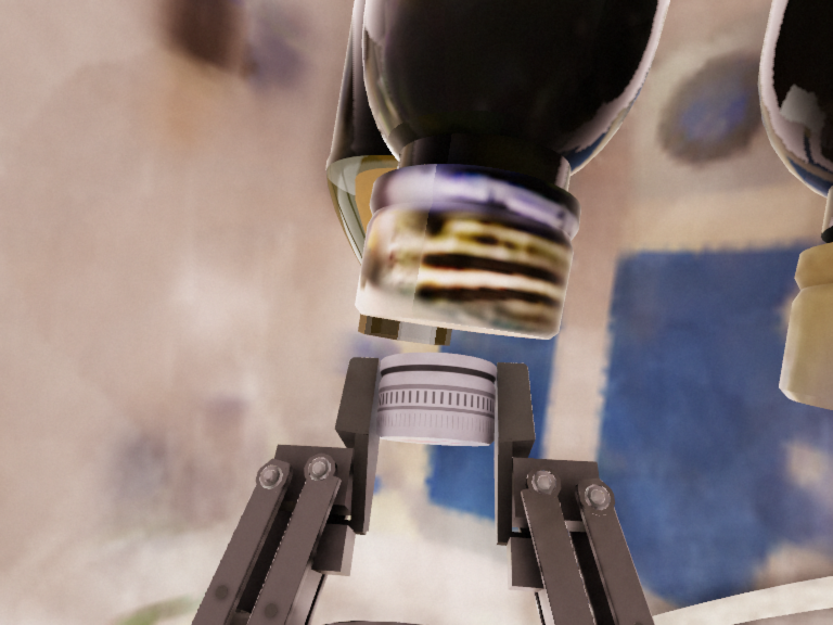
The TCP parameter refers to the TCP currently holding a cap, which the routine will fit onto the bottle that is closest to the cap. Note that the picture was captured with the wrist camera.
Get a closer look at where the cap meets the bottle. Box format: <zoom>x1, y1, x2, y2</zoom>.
<zoom>330, 240, 590, 500</zoom>
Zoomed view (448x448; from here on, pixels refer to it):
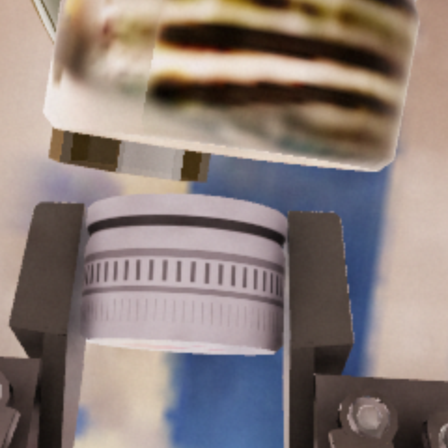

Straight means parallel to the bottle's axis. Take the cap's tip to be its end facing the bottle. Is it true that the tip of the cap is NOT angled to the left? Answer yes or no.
no

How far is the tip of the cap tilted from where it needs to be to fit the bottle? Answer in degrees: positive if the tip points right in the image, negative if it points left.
-5°

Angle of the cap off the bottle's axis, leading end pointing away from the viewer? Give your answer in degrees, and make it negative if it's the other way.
18

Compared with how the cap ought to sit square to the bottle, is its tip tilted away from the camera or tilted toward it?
Away from the camera

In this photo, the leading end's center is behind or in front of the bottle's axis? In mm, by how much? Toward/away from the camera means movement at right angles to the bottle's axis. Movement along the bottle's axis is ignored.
Can't tell exactly from this view: probably between 4.0 mm in front and 13.0 mm behind. A closer look or another angle would help.

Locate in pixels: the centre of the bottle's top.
[126, 170]

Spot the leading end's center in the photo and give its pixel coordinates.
[186, 217]

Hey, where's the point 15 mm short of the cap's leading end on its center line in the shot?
[181, 321]

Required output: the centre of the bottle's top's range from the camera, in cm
12.0 cm

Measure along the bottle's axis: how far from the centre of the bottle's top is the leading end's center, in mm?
5.4 mm

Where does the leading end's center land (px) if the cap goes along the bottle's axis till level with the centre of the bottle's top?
[192, 181]

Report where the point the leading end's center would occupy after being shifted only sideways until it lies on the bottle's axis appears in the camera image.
[121, 206]

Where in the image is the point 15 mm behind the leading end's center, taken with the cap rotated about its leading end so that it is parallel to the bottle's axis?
[170, 318]
